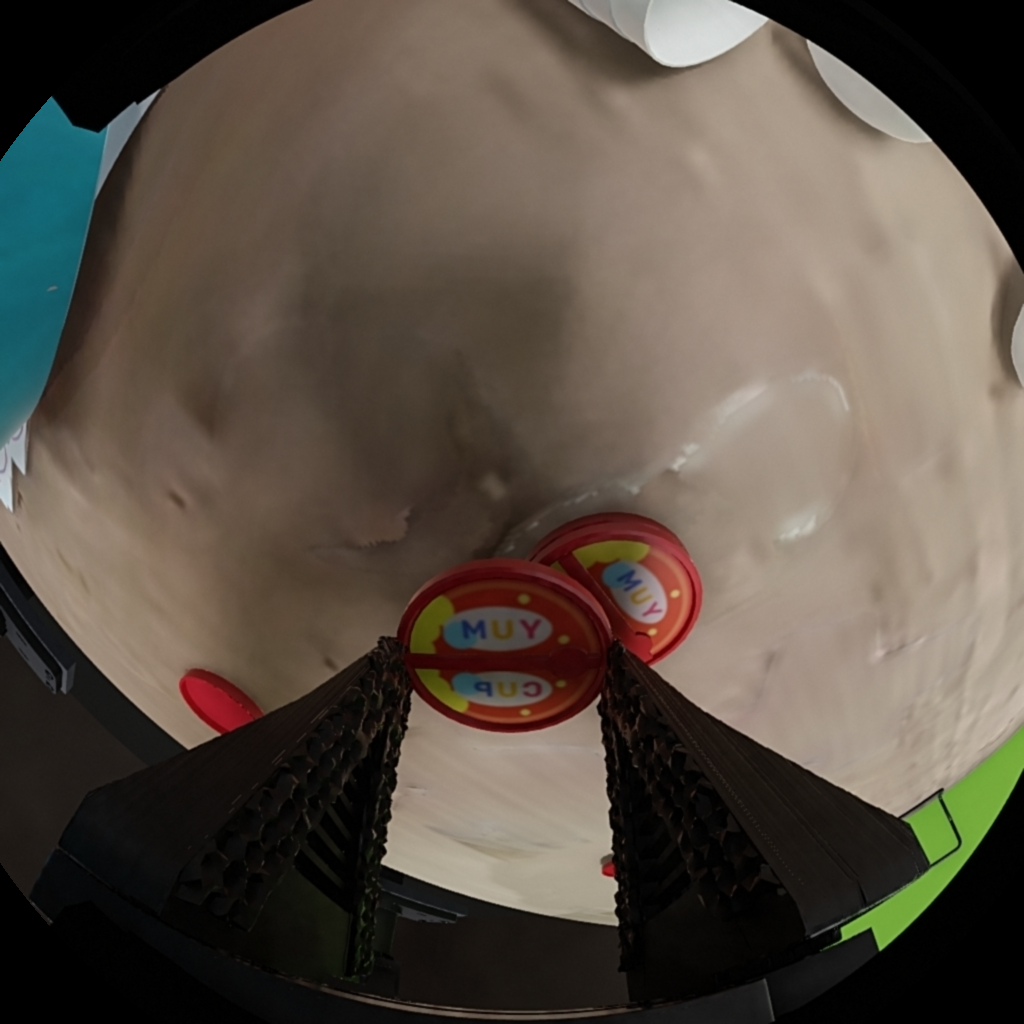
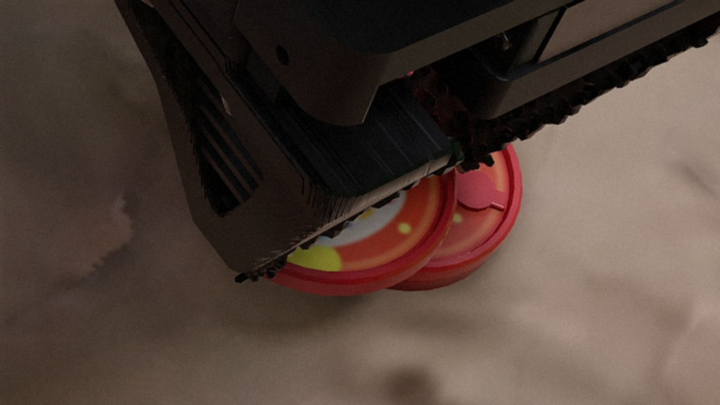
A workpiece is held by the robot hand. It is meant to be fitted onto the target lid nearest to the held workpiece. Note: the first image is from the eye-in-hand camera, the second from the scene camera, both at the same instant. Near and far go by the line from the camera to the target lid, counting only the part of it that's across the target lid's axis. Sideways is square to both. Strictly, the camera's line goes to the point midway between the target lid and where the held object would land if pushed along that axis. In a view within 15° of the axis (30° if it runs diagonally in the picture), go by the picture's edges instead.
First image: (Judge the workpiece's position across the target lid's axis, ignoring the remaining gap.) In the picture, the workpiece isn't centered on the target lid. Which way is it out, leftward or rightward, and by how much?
Leftward, 26.3 mm
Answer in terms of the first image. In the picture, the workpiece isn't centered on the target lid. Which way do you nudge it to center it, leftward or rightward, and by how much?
Rightward, 26.3 mm
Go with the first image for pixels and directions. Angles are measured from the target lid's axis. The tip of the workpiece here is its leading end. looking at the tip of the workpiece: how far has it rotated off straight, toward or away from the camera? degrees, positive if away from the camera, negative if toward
+5°
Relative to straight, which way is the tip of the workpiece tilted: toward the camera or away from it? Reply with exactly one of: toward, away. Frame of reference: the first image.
away
